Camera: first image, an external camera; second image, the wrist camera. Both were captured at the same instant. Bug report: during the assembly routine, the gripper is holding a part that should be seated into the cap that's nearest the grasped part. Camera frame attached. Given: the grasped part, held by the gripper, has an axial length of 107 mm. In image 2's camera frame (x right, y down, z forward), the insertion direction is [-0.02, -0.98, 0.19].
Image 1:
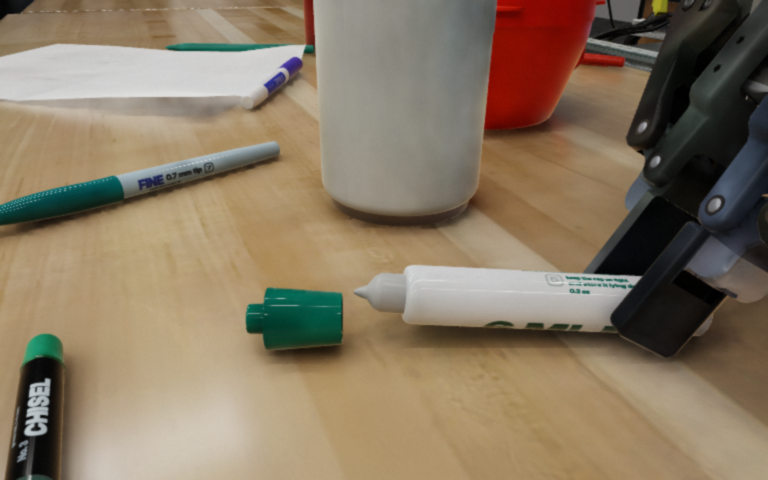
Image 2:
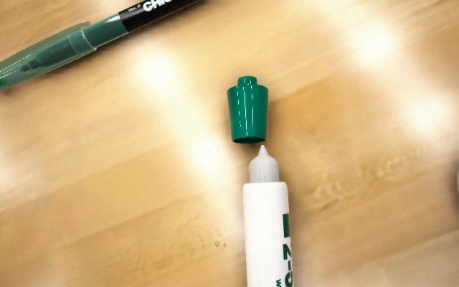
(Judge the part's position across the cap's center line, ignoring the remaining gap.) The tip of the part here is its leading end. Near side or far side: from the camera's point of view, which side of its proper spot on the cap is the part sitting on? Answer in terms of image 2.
Near side
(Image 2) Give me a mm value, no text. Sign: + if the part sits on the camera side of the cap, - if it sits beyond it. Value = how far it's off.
5.9
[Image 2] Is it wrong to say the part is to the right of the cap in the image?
No
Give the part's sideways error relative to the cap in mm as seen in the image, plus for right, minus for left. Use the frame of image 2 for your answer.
+5.4 mm
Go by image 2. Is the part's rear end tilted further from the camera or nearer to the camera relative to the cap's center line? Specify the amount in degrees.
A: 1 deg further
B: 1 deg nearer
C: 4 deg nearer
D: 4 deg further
D
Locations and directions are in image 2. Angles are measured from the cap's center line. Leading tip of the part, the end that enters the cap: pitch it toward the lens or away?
Away
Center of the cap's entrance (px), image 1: (342, 318)
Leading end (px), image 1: (353, 291)
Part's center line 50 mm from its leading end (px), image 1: (518, 299)
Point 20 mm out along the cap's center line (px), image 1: (410, 317)
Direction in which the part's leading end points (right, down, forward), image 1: [-1.00, -0.05, -0.08]
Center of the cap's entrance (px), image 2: (249, 140)
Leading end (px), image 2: (262, 145)
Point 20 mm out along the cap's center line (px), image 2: (251, 188)
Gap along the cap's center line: 3.4 mm
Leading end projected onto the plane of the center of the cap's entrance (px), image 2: (262, 137)
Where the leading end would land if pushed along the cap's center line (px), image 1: (342, 291)
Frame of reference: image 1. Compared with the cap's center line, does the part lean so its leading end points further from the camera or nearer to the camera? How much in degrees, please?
Nearer, 3 deg
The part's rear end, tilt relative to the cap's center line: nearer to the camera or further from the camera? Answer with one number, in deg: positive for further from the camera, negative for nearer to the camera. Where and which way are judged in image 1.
3
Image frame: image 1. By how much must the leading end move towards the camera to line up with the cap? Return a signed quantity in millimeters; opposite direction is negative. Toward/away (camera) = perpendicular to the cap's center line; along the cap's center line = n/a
1.9
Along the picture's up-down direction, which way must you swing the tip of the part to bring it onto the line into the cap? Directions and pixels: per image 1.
Downward
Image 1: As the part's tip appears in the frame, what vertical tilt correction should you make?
Tip tilted down
